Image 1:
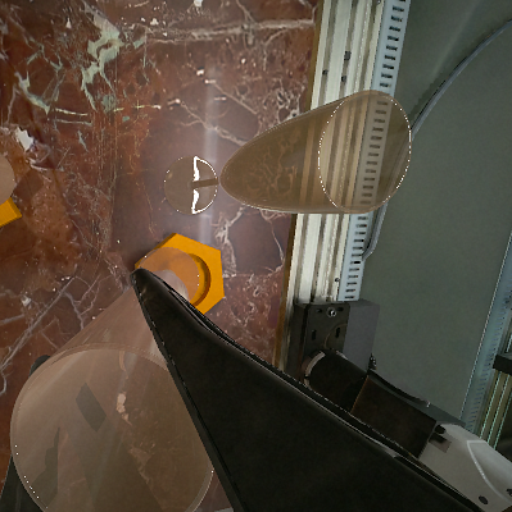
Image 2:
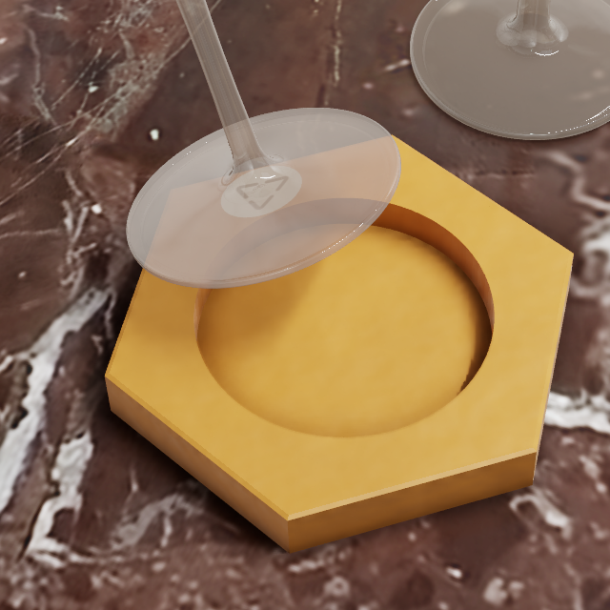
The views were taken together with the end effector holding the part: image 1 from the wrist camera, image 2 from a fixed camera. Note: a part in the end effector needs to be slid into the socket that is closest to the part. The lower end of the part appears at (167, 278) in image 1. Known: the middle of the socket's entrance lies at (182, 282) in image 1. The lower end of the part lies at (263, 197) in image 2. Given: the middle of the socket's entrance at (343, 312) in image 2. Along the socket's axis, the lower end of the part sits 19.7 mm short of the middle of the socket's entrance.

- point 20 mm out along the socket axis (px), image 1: (188, 287)
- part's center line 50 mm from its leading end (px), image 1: (164, 286)
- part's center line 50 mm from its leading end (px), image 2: (200, 26)
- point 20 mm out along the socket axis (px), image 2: (343, 261)
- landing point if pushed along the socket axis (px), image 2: (266, 247)
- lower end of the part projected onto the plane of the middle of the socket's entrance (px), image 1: (162, 274)
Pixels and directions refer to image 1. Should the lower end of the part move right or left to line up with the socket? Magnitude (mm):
right, 25.6 mm
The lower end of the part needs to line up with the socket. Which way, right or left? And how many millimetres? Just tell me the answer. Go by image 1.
right, 25.6 mm
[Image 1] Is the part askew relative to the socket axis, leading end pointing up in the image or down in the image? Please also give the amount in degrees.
down, 8°
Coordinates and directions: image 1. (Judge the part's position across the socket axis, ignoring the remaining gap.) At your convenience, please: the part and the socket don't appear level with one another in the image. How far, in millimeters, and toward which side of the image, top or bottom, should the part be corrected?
Toward the bottom, 12.5 mm
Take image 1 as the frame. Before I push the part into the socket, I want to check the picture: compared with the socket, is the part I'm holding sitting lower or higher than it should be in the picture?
higher
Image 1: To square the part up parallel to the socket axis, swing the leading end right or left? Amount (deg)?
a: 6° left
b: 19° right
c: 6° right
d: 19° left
d
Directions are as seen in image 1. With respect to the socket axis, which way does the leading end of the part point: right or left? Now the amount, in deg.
right, 19°
